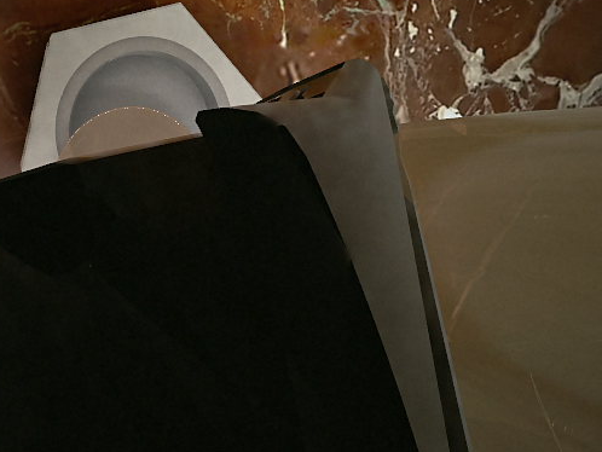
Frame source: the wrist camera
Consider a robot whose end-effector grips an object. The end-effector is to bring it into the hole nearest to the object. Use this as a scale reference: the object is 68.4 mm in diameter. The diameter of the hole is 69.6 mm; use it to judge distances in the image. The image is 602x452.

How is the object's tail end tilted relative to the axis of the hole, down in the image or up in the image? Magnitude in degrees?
0°

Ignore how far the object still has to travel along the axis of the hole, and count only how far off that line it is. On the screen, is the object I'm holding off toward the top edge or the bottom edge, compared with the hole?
bottom

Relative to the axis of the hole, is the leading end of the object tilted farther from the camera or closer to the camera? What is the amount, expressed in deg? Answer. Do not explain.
Farther, 1°

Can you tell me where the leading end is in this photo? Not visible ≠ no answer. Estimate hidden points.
[133, 187]

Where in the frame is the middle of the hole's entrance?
[148, 132]

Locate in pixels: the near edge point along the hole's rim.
[71, 108]

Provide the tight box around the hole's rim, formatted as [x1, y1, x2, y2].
[68, 50, 221, 210]

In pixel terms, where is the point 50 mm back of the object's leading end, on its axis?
[166, 205]

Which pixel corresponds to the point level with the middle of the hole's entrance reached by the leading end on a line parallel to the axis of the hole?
[130, 185]

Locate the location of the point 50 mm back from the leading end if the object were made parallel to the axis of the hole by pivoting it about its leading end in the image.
[170, 207]
